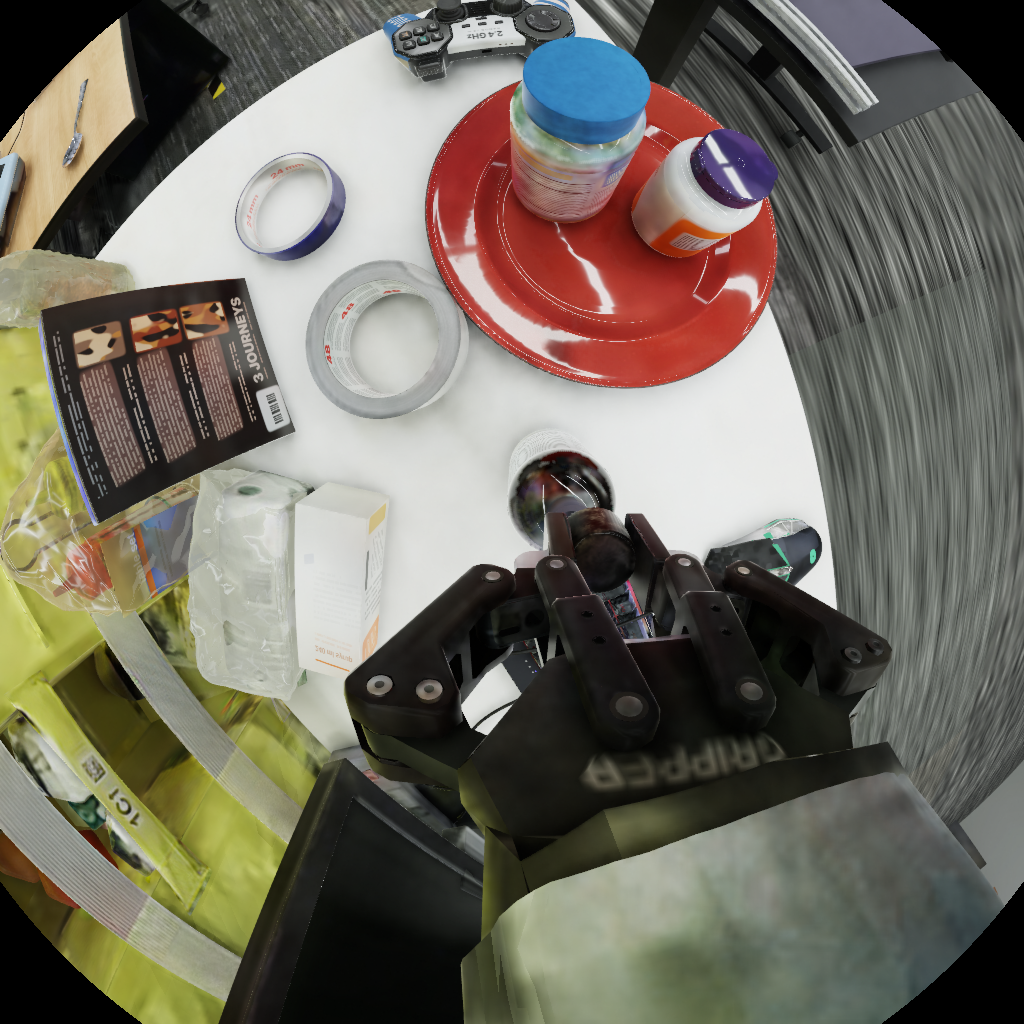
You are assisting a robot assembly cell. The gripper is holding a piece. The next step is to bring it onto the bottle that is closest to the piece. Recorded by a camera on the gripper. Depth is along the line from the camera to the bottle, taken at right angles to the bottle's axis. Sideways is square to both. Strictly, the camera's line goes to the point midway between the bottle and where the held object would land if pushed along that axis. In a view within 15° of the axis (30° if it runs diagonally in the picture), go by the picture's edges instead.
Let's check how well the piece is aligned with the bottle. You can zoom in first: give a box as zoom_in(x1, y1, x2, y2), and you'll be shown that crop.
zoom_in(500, 440, 650, 590)
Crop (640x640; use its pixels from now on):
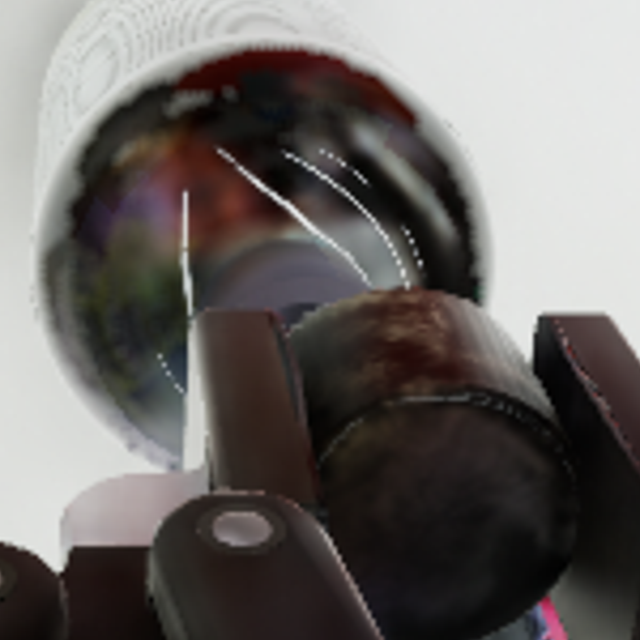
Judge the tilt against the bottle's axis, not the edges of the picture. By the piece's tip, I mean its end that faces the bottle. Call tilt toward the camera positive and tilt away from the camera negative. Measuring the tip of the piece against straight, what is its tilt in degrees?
+6°
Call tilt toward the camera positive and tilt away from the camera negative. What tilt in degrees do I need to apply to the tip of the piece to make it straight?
-6°
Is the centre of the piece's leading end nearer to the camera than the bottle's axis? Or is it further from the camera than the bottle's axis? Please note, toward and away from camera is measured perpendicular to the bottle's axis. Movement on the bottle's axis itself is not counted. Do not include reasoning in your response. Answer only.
nearer
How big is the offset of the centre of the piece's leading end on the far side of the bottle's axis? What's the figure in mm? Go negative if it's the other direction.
-3.6
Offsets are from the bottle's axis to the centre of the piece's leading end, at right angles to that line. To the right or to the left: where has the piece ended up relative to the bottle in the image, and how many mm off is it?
To the right, 6.2 mm
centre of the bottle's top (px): (307, 376)
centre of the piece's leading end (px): (391, 417)
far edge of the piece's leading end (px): (437, 530)
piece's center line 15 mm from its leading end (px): (422, 499)
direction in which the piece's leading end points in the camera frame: [-0.01, -0.41, 0.91]
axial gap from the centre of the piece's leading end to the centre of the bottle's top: 26.4 mm
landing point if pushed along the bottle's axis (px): (349, 325)
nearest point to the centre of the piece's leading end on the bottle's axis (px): (343, 475)
